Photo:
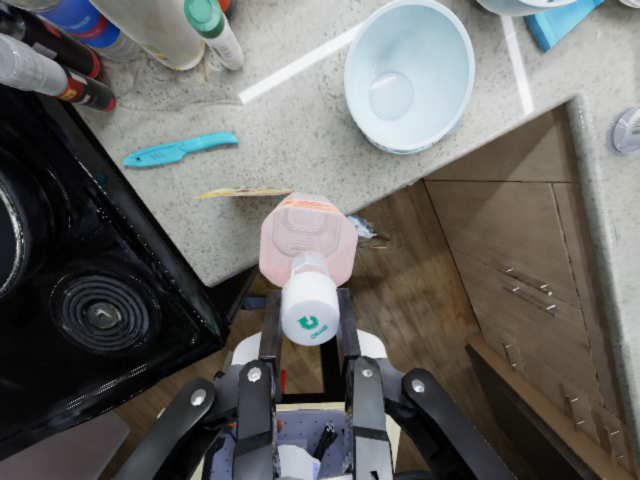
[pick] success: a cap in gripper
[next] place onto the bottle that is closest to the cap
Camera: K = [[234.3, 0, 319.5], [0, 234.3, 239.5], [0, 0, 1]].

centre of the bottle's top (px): (309, 280)
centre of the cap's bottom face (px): (309, 295)
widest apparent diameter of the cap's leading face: 56 px
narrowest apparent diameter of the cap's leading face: 46 px
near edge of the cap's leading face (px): (308, 271)
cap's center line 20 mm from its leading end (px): (310, 319)
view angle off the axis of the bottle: 24.8°
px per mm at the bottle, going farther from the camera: 1.4
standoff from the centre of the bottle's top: 20 mm
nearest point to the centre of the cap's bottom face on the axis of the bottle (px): (310, 295)
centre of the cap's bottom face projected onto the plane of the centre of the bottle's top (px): (309, 280)

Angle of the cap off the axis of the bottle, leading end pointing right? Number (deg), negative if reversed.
-0.1

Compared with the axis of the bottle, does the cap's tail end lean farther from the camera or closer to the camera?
farther

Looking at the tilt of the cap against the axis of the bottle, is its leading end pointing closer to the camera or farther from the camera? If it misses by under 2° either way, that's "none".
closer

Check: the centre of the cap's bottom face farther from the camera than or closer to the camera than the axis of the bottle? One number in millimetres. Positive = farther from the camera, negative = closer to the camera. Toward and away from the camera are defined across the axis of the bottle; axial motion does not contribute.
0

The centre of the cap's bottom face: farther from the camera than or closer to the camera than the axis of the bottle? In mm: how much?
0 mm
